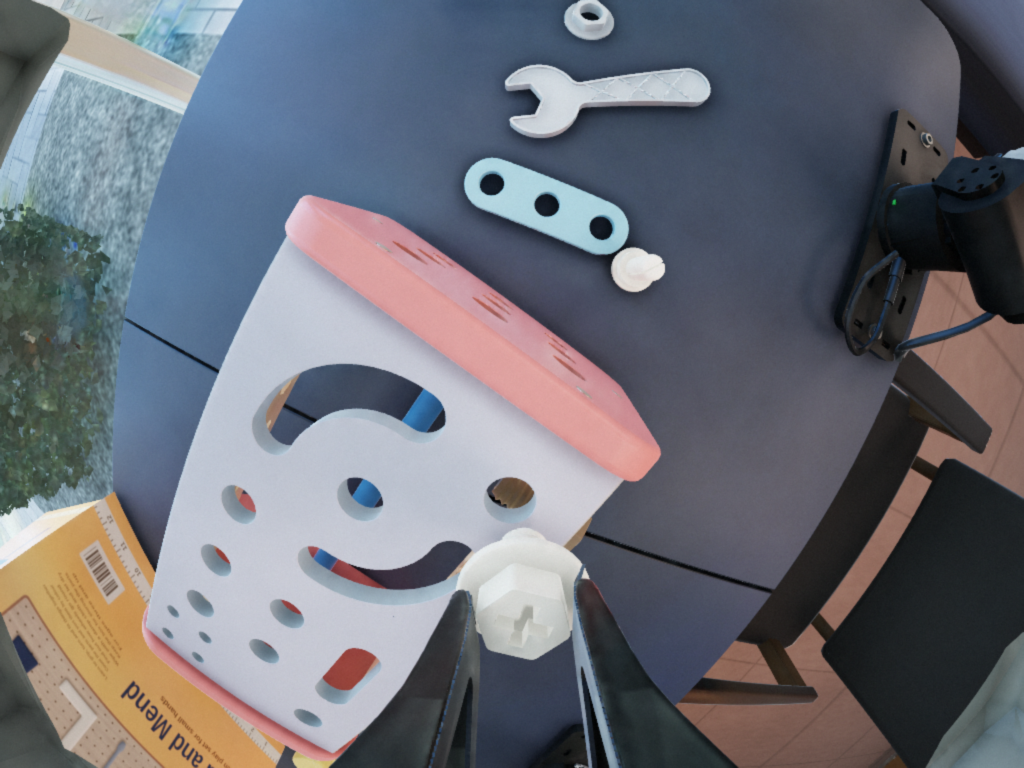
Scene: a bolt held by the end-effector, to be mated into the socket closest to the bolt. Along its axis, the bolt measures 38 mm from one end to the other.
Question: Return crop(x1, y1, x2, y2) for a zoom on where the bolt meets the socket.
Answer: crop(370, 380, 640, 650)
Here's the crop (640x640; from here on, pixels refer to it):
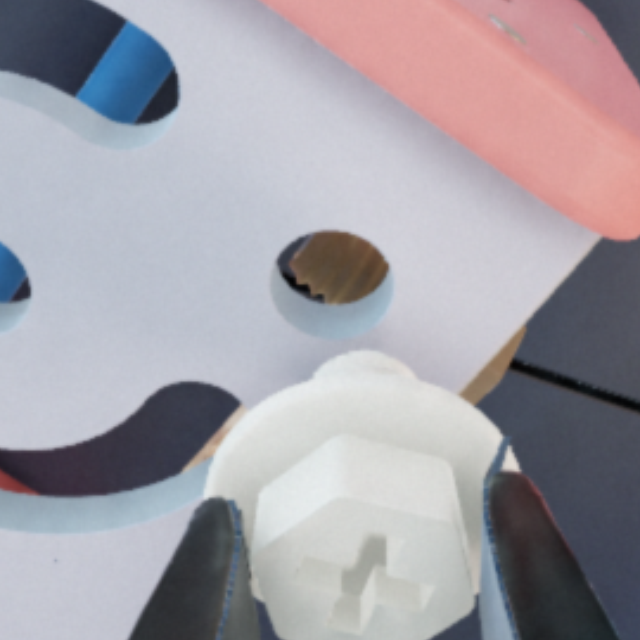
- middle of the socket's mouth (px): (331, 286)
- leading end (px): (361, 391)
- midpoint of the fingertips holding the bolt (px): (364, 522)
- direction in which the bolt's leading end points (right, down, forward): [0.02, -0.17, 0.99]
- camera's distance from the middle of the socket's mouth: 13.4 cm
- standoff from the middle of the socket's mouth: 5.6 mm
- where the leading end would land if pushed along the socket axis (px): (361, 367)
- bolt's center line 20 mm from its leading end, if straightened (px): (358, 489)

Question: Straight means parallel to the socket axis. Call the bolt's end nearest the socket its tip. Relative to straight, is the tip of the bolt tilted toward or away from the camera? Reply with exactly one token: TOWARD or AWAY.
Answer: AWAY

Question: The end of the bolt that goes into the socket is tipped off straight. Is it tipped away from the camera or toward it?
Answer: away

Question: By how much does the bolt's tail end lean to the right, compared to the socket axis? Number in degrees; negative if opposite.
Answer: +1

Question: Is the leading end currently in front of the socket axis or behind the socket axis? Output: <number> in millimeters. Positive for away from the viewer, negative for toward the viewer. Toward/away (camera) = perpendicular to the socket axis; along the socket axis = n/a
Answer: +11.8

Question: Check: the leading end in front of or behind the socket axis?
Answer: behind
